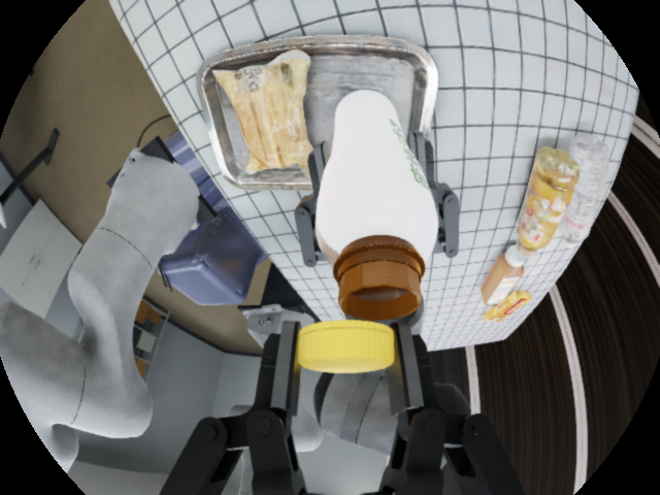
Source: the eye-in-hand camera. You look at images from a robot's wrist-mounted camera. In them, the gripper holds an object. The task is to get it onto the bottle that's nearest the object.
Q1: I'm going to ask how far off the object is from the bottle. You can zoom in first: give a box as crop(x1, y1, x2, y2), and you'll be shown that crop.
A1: crop(270, 220, 490, 440)
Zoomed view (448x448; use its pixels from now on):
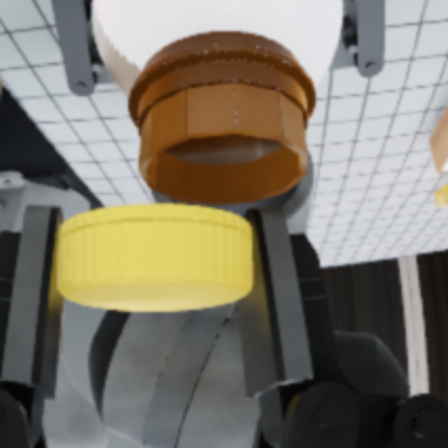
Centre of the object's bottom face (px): [154, 235]
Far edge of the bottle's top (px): [219, 205]
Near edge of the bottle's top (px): [231, 130]
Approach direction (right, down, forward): [0.09, -0.77, 0.63]
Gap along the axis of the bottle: 9.8 mm
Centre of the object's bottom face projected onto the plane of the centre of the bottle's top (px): [157, 193]
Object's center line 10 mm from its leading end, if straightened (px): [151, 281]

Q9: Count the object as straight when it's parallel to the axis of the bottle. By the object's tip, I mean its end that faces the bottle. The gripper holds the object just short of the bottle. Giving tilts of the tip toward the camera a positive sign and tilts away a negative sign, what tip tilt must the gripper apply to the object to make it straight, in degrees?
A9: -2°

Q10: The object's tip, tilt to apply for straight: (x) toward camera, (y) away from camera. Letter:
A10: y

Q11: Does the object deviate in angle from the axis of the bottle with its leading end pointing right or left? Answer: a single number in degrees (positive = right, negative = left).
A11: -3

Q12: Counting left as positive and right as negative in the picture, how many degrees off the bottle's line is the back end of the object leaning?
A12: -3°

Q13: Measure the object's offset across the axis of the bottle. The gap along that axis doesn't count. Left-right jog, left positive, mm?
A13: -13.8 mm

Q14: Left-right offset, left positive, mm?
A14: 13.8 mm

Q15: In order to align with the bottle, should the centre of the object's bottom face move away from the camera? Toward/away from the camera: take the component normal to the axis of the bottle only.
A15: No

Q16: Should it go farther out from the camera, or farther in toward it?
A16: Farther in toward the camera, 9.9 mm.
